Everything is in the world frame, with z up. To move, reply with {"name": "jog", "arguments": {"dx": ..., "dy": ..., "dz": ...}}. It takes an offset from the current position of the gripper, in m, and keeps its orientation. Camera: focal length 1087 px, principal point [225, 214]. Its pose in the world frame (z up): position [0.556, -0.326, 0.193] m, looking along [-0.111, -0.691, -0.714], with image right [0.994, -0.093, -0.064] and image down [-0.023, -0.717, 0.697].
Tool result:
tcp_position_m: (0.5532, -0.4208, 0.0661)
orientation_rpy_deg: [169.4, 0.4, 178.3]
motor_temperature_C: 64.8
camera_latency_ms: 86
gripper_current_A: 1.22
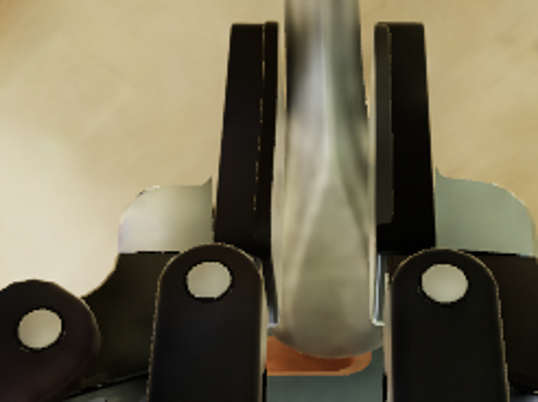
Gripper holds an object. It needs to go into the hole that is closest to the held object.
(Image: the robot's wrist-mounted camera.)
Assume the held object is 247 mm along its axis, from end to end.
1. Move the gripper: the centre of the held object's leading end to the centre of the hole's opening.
{"name": "jog", "arguments": {"dx": -0.0103, "dy": -0.0004, "dz": 0.0001}}
